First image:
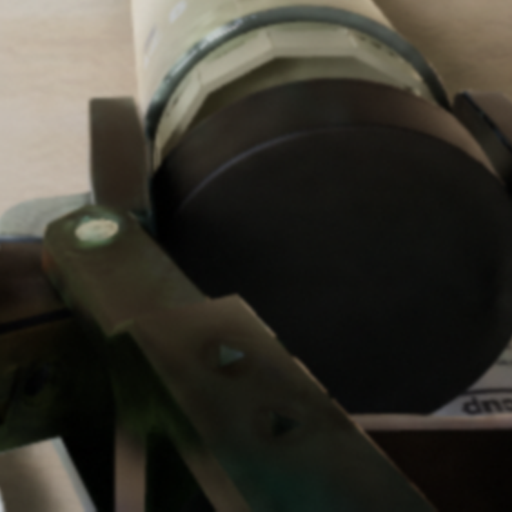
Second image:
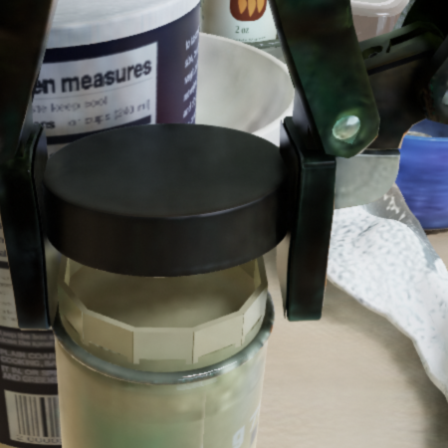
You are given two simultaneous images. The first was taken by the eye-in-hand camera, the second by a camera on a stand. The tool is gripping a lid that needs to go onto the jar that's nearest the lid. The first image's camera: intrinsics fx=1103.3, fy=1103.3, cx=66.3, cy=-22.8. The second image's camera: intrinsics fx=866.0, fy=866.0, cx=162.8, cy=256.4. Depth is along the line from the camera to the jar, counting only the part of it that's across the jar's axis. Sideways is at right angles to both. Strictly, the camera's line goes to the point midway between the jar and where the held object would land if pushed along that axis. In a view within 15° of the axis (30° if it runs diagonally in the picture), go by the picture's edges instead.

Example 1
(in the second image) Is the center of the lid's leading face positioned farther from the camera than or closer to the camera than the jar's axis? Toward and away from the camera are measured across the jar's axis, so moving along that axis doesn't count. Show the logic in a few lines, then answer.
The second image: leading end at (167, 218), jar at (161, 267)
The first image: leading end at (315, 239), jar at (310, 186)
Let g be the gap along the axis, d the offset away from the second image's camera, and s the offset to the right in the second image
s ≈ 1.0 mm
In the second image it looks 10.0 mm out along the axis: 0.82 g + 0.57 d = 10.0
In the first image it looks 6.8 mm out along the axis: 0.48 g + 0.81 d - 0.34 s = 6.8
Solving: g = 10.3 mm, d = 2.7 mm
=> farther
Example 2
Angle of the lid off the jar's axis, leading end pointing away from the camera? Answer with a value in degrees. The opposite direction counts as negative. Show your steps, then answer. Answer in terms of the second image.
If it were straight, the lid would be seen about 58° from end-on
It's seen about 65° from end-on
Its back end leans 65 - 58 = 7° farther from the camera, so its leading end points closer to the camera
=> -7
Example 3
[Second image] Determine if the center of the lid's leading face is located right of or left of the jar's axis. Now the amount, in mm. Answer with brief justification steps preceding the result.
Leading end at (167, 218), jar at (161, 267)
Gap along the axis ≈ 10.3 mm
Pushed straight on, it lands at (166, 259)
Its miss has a component of 4.8 px right
Scale that way ≈ 4.76 px/mm
Offset = 4.8 / 4.76 = 1.0 mm
=> right, 1.0 mm
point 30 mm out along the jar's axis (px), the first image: (356, 303)
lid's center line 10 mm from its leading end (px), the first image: (333, 287)
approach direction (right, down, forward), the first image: [0.03, -0.28, 0.96]
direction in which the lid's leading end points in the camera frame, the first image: [-0.02, -0.39, 0.92]
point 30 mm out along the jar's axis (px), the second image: (164, 136)
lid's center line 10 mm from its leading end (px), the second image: (166, 172)
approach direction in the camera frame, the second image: [-0.02, 0.83, 0.56]
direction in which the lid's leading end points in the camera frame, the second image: [0.03, 0.88, 0.46]
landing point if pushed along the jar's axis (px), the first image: (302, 203)
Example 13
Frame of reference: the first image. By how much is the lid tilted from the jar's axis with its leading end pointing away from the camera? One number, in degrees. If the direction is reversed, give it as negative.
-7
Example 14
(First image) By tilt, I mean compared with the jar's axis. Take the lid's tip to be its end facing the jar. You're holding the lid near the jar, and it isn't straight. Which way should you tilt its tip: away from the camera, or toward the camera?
away
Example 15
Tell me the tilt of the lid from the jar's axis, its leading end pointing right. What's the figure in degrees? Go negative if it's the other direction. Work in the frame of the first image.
0
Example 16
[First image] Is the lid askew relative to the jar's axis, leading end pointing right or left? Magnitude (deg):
0 deg
